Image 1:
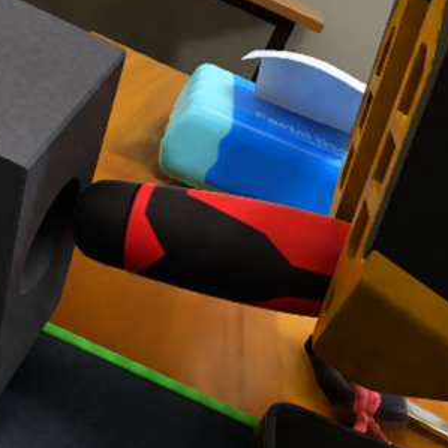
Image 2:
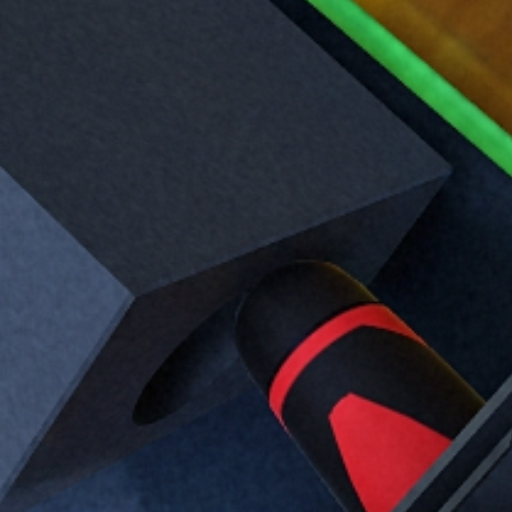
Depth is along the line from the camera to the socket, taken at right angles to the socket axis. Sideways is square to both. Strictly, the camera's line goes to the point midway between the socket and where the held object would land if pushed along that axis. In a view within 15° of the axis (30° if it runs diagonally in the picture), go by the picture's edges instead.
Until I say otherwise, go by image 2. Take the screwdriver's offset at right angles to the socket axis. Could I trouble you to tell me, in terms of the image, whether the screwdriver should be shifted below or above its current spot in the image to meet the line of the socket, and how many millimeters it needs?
Below, 10.7 mm
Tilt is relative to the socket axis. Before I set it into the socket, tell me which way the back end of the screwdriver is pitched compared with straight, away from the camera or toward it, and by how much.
Toward the camera by 13.4°
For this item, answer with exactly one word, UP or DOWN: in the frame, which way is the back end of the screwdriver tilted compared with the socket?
DOWN
